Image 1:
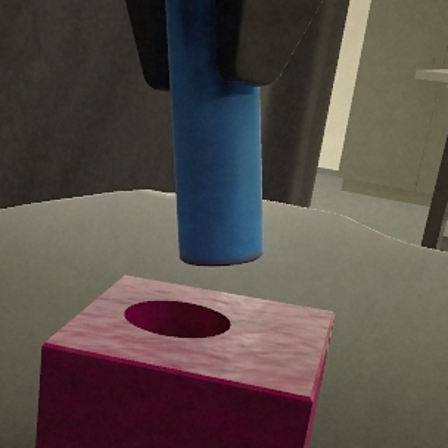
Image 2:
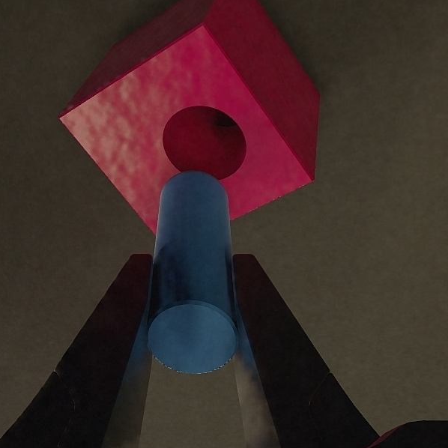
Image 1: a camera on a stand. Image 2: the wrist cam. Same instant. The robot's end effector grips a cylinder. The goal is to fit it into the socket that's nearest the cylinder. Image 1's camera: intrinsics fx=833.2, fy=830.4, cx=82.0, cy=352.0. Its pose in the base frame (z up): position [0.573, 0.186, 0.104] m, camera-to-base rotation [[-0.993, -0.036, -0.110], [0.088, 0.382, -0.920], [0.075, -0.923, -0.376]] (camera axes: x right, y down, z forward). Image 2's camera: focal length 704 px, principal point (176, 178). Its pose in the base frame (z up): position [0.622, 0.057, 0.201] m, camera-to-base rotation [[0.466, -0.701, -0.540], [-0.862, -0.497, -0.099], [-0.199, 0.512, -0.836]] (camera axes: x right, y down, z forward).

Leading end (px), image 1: (221, 258)
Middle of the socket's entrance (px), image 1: (177, 318)
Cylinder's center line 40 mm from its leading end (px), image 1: (213, 37)
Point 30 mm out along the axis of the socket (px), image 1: (197, 160)
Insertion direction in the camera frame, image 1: [-0.07, 0.92, 0.38]
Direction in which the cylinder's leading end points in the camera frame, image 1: [0.09, 0.95, 0.29]
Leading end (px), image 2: (194, 200)
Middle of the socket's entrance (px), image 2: (204, 144)
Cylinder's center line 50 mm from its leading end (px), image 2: (190, 336)
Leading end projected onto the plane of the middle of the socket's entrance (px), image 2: (202, 176)
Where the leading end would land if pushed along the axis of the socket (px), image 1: (213, 312)
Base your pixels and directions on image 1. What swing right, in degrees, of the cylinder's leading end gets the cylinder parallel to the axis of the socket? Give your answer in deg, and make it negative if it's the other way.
-10
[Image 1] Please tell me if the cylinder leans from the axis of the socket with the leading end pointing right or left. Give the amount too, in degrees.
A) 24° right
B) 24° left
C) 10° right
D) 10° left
C
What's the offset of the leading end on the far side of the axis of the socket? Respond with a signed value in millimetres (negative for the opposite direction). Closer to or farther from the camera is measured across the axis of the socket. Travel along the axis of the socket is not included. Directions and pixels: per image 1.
6.0
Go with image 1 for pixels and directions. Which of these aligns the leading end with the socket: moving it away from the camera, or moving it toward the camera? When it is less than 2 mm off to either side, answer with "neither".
Toward
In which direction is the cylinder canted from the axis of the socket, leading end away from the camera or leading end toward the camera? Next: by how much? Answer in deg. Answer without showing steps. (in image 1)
Toward, 4°
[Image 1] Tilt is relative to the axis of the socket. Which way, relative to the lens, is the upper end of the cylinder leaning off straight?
Away from the lens
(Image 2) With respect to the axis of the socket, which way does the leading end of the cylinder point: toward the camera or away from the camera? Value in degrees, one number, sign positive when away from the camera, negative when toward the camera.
7
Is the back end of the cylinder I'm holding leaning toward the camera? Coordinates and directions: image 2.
Yes.
